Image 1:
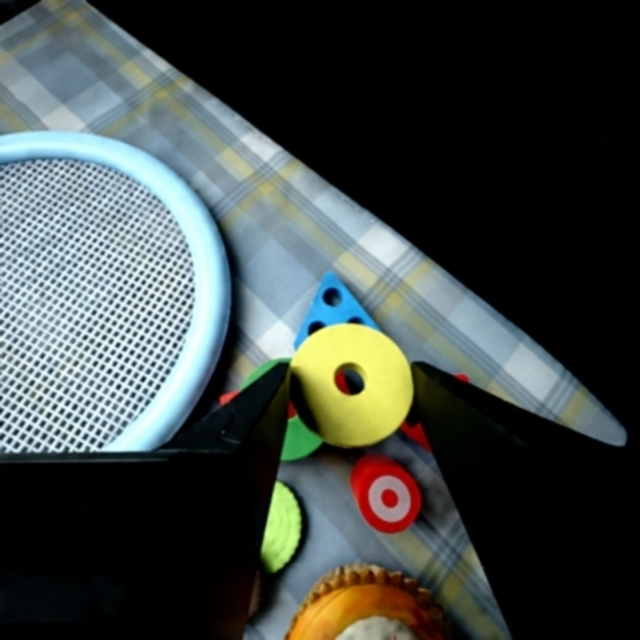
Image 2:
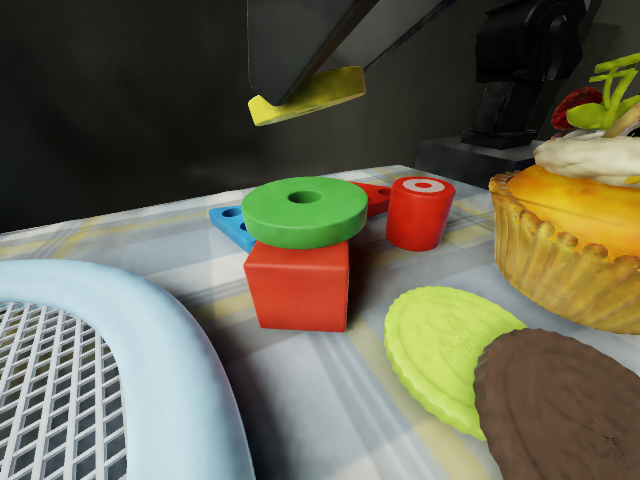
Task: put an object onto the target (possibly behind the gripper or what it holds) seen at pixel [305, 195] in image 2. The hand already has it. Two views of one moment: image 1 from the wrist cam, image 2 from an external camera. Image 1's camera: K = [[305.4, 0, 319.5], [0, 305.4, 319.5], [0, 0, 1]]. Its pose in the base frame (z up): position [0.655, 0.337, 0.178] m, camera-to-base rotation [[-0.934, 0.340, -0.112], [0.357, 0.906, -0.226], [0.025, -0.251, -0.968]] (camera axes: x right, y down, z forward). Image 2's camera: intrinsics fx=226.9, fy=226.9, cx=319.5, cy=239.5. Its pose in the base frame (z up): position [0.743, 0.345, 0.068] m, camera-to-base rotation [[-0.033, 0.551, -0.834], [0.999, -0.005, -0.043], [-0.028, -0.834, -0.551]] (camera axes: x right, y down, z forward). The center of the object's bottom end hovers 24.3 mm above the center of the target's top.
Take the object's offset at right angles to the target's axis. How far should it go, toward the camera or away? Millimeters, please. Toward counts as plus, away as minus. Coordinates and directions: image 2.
+27 mm
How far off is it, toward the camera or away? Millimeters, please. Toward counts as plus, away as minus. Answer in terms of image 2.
-27 mm
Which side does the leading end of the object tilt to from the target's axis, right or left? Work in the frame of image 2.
Right
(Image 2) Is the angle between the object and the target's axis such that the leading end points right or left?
Right
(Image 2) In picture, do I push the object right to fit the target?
No
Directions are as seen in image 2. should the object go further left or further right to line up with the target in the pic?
further left
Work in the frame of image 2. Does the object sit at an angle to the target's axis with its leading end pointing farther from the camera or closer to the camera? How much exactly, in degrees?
Closer, 6 degrees
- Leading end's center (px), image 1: (348, 384)
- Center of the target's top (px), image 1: (285, 407)
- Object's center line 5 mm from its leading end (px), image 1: (350, 380)
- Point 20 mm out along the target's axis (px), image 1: (281, 408)
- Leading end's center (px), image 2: (309, 110)
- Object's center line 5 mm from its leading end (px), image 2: (306, 96)
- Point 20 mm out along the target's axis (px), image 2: (300, 133)
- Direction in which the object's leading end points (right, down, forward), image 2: [0.25, 0.85, 0.45]
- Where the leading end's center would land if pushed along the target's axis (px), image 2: (312, 172)
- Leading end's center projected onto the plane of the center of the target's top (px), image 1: (342, 387)
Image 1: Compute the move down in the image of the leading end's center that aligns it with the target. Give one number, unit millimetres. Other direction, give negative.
9
